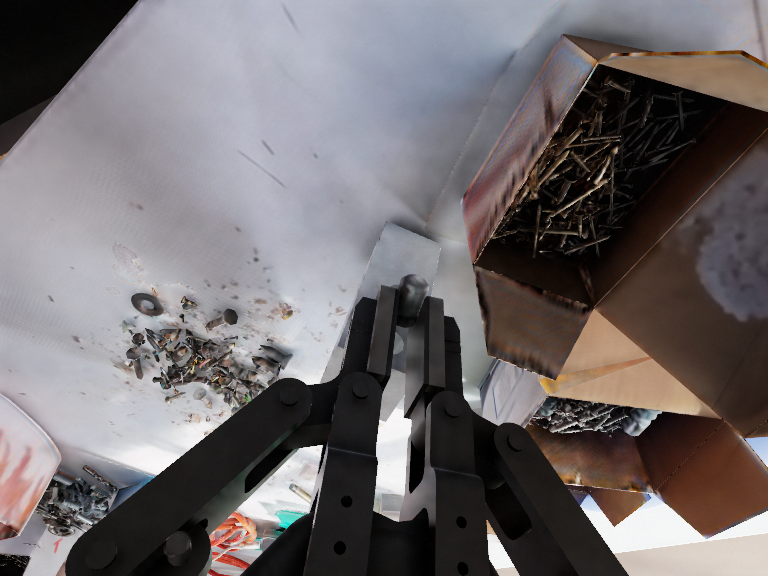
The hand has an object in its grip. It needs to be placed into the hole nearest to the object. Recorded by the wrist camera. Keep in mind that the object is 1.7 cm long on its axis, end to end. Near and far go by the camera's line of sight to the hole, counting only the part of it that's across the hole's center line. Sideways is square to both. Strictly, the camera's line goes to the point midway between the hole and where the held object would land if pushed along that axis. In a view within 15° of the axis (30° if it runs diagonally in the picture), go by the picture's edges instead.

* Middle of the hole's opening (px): [388, 341]

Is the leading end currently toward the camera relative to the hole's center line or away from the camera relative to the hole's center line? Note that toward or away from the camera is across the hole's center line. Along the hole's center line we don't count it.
Toward
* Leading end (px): [402, 317]

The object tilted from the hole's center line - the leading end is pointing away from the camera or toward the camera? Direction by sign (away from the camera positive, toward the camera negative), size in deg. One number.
-2.2
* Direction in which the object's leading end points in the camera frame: [-0.24, 0.76, 0.60]

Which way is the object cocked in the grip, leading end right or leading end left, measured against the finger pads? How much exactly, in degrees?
Right, 0.1°
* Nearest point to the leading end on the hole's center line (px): [404, 312]
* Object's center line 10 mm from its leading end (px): [410, 296]
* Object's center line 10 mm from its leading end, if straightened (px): [413, 298]
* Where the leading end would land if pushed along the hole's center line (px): [386, 346]

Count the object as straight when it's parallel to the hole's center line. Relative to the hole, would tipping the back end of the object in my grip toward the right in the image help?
Yes

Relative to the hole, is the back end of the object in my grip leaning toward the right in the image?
No
